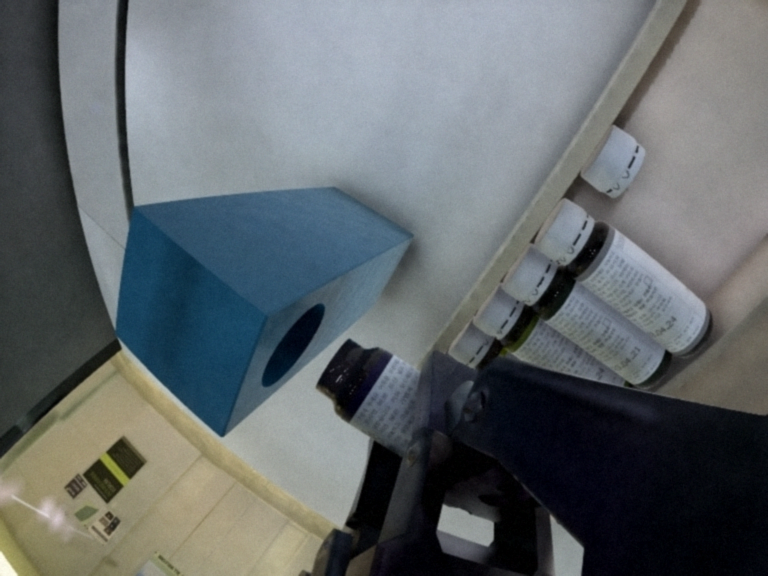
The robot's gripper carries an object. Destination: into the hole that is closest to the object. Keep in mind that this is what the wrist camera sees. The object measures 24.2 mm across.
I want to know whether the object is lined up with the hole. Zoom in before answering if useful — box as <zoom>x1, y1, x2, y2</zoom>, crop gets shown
<zoom>180, 240, 410, 470</zoom>
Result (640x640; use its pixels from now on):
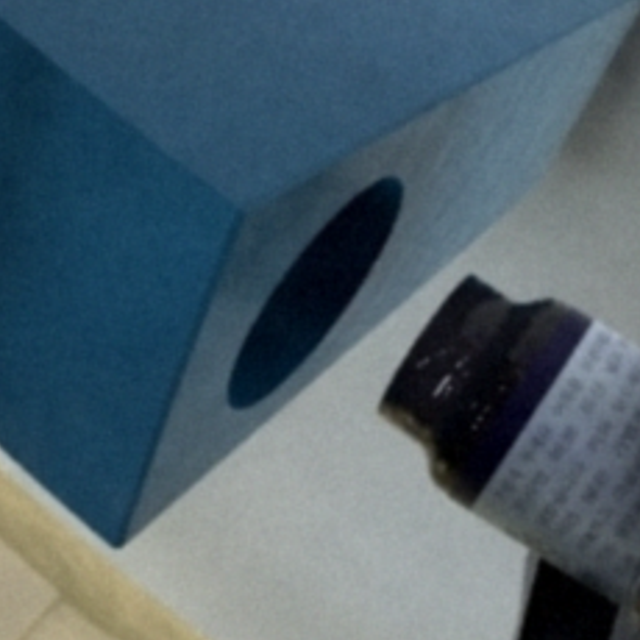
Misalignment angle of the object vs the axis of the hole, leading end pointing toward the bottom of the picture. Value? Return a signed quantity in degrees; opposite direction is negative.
1
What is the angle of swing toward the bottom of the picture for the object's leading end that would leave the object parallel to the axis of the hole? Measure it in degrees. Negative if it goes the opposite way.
-1
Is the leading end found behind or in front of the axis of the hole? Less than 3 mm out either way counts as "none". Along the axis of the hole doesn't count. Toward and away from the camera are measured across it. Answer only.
Behind
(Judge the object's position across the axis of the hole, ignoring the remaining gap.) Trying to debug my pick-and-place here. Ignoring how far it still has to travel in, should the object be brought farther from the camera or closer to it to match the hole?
Closer
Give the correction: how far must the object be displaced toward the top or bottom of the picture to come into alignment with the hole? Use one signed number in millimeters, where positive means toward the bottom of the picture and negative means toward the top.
+2.3 mm
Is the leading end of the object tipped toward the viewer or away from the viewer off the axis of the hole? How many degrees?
Toward, 1°
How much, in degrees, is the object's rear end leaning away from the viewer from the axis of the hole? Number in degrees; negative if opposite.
1
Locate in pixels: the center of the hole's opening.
(318, 295)
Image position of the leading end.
(425, 345)
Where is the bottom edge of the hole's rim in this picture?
(236, 410)
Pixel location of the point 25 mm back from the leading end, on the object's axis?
(625, 474)
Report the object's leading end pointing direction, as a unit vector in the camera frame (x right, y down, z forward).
[-0.84, -0.53, 0.11]
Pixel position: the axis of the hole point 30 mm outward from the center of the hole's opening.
(572, 473)
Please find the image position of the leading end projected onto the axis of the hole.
(401, 355)
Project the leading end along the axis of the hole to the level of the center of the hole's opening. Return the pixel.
(349, 290)
